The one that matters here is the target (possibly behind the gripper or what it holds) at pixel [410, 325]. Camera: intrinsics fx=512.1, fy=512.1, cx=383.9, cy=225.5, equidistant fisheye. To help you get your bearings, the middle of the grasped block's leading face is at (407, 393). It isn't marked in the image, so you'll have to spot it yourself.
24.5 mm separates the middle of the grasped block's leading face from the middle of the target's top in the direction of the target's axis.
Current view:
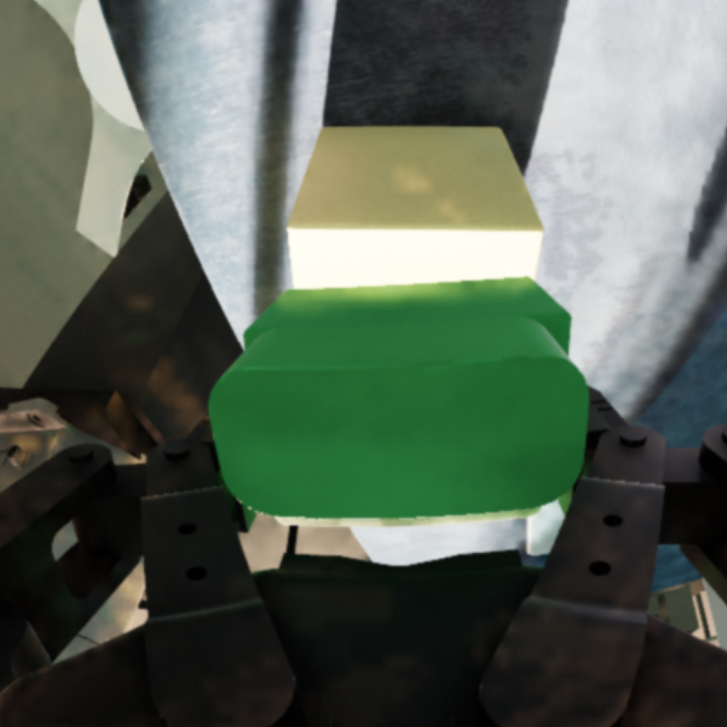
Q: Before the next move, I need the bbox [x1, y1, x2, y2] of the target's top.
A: [277, 223, 546, 398]

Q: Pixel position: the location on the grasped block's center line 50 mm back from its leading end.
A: (405, 503)

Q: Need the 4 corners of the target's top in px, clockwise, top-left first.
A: (277, 223), (546, 226), (510, 398), (306, 394)

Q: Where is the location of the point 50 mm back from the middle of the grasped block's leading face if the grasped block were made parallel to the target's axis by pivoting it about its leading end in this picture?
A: (402, 565)

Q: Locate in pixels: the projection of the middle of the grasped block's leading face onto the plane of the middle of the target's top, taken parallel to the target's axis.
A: (409, 332)

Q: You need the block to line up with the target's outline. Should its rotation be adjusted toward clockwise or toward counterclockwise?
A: It should be adjusted toward clockwise.

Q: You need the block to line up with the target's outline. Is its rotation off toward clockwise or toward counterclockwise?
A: It's off toward counterclockwise.

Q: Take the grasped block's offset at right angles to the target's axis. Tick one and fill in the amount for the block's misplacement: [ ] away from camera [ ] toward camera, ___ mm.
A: Away from camera, 3.1 mm

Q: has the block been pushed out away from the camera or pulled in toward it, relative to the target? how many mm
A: pushed out away from the camera, 3.1 mm

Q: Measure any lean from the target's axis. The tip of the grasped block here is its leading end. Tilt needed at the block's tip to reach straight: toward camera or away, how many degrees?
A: Toward, 25°

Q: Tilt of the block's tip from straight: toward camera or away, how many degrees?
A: Away, 25°
